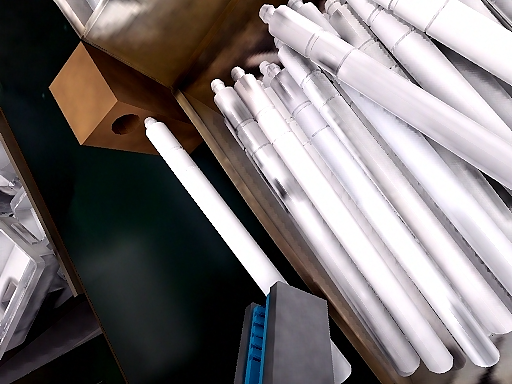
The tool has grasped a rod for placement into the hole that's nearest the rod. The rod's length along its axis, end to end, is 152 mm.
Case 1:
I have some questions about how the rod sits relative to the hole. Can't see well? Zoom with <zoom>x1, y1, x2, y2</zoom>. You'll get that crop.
<zoom>80, 70, 210, 200</zoom>
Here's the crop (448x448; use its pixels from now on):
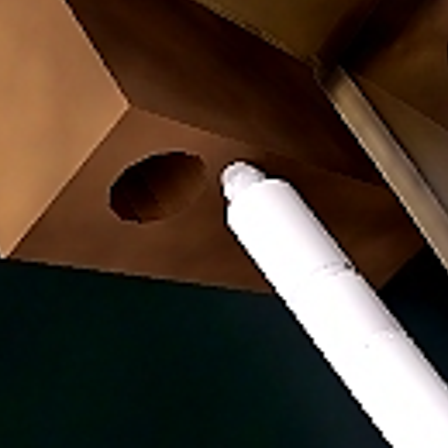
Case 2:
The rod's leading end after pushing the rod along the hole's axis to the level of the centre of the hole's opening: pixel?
(232, 167)
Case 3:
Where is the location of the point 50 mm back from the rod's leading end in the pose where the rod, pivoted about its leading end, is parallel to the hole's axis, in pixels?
(395, 424)
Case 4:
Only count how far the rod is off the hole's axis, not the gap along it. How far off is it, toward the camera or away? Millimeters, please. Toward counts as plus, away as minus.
-4 mm
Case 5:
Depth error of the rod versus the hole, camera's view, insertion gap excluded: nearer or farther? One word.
farther
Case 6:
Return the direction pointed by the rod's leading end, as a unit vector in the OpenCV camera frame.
[-0.61, -0.72, 0.34]
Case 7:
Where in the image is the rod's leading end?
(237, 175)
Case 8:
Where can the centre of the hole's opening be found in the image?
(160, 188)
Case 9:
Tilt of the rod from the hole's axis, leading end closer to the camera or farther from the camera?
Farther
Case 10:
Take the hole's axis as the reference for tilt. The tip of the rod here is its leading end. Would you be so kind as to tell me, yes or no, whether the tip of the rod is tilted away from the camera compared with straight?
Yes
